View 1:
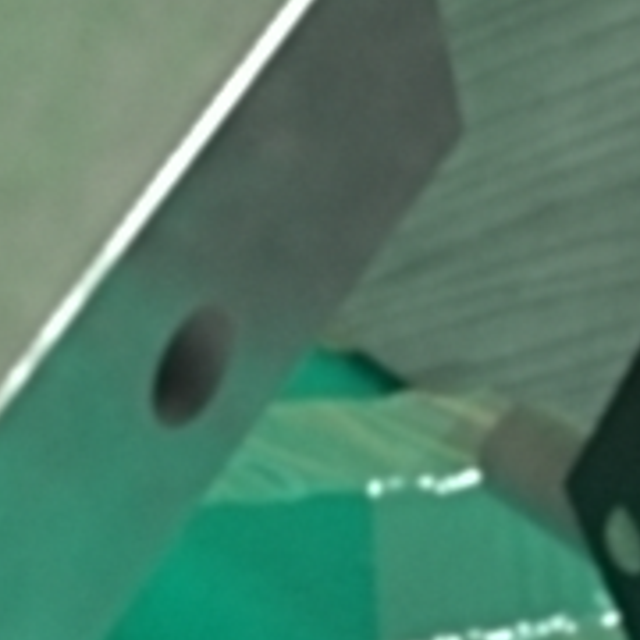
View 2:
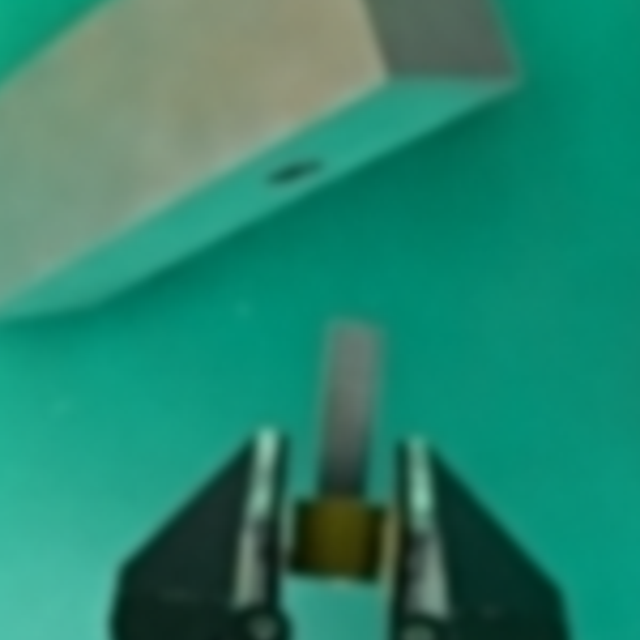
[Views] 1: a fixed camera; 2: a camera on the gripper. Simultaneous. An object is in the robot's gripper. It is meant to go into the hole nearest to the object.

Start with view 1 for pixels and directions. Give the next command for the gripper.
Swing the object's tail end 5° up in the image and 23° away from the camera, pivoting on its leading end. Shift the object 5.5 mm down in the image. Then guide it straight in.
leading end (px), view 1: (516, 450)
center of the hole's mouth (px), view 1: (193, 366)
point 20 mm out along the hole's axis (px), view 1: (407, 478)
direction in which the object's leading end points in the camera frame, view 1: [-0.62, -0.52, 0.59]
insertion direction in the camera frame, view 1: [-0.84, -0.48, 0.26]
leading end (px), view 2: (356, 327)
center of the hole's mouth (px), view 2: (293, 173)
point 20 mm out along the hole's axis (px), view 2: (330, 292)
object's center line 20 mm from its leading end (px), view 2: (343, 458)
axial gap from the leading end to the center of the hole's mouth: 26.8 mm
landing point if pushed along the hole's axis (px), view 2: (305, 162)
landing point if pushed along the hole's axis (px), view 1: (223, 301)
